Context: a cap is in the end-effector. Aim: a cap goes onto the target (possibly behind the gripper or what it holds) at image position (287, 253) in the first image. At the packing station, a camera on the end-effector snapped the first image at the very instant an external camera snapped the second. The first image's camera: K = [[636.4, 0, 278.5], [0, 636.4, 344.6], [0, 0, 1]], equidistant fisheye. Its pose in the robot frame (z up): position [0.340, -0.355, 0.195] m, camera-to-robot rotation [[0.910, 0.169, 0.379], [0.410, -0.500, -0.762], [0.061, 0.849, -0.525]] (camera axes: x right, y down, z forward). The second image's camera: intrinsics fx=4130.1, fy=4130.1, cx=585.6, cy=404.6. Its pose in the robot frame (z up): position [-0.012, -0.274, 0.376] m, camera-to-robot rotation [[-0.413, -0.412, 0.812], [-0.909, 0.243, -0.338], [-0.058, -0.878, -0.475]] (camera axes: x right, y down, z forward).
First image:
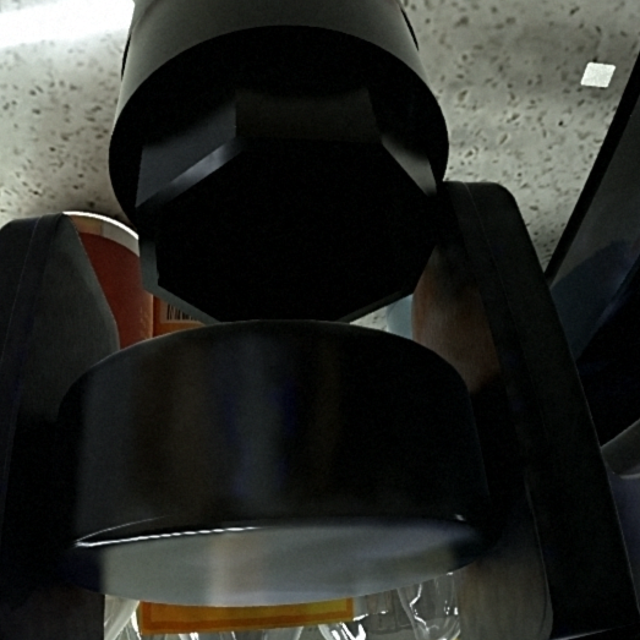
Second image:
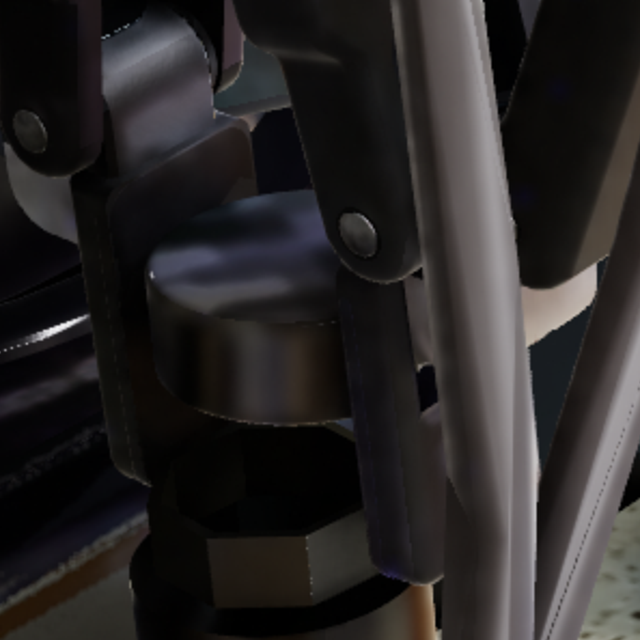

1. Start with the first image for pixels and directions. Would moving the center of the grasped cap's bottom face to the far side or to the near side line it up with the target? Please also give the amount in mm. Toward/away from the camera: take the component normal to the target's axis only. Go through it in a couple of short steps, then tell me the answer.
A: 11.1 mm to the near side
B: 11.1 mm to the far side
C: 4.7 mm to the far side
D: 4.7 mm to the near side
The first image: leading end at (264, 424), target at (287, 253)
The second image: leading end at (307, 356), target at (270, 478)
Let g be the gap along the axis, d the offset away from the first image's camera, and s the offset to the right in the first image
s ≈ -2.9 mm
In the first image it looks 13.3 mm out along the axis: 0.77 g + 0.64 d + 0.02 s = 13.3
In the second image it looks 5.4 mm across the axis (right is positive): 0.72 d - 0.69 s = 5.4
Solving: g = 13.4 mm, d = 4.7 mm
So: D

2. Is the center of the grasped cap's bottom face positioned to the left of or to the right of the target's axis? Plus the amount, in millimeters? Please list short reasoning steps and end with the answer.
Leading end at (264, 424), target at (287, 253)
Gap along the axis ≈ 13.5 mm
Pushed straight on, it lands at (257, 288)
Its miss has a component of 33.0 px left
Scale that way ≈ 11.39 px/mm
Offset = 33.0 / 11.39 = 2.9 mm
So: left, 2.9 mm

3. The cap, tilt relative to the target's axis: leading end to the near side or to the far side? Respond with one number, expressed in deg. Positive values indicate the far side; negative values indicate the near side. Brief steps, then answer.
If it were straight, the cap would be seen about 65° from end-on
It's seen about 66° from end-on
Its back end leans 66 - 65 = 1° to the far side, so its leading end points to the near side
So: -1
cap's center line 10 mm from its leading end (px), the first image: (271, 547)
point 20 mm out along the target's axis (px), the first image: (307, 479)
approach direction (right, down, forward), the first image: [-0.06, -0.85, 0.52]
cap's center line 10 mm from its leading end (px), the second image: (300, 272)
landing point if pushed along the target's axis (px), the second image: (319, 467)

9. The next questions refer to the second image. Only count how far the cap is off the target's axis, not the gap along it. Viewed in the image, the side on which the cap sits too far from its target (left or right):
Right

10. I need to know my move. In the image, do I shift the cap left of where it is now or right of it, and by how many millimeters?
Left of it, 5.4 mm
